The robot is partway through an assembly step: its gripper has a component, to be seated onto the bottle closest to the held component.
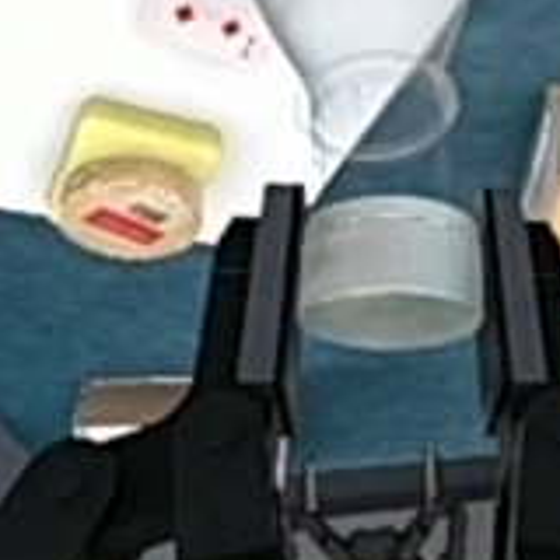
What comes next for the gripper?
Swing the component's back end 6° right and 8° toward the camera, pivoting on its leading end. Move the component 4.6 mm toward the camera. Then guide it straight on.
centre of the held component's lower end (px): (392, 233)
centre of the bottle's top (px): (383, 184)
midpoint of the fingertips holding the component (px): (391, 242)
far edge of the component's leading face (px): (396, 265)
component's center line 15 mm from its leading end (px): (391, 315)
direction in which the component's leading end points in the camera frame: [-0.02, -0.87, 0.48]
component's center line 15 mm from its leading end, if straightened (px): (399, 310)
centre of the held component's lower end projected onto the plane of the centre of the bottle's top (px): (388, 199)
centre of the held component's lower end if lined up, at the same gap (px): (387, 220)
